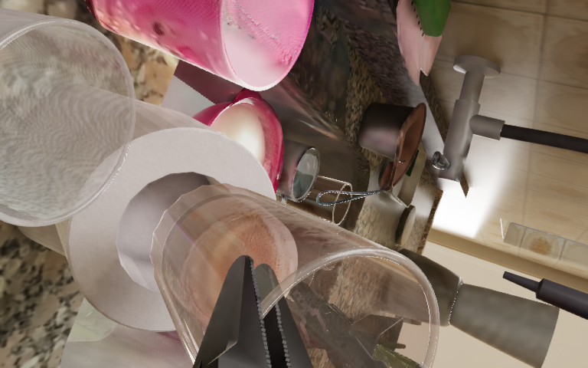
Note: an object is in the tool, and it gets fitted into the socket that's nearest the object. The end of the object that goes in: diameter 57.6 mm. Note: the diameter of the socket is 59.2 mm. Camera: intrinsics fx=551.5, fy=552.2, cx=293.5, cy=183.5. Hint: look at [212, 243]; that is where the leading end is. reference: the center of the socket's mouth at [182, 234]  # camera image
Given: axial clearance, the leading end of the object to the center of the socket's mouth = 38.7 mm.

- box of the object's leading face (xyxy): [148, 183, 268, 301]
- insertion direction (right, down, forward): [-0.47, -0.27, 0.84]
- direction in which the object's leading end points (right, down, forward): [-0.48, -0.26, 0.84]
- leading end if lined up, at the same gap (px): [211, 267]
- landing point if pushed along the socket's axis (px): [182, 212]
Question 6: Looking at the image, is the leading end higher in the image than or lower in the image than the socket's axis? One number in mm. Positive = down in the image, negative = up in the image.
-10.3
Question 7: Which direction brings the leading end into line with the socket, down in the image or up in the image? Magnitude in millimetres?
down, 10.3 mm
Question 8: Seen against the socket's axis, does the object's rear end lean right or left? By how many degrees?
right, 1°
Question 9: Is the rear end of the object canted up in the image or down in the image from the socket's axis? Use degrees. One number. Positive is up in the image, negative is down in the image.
0
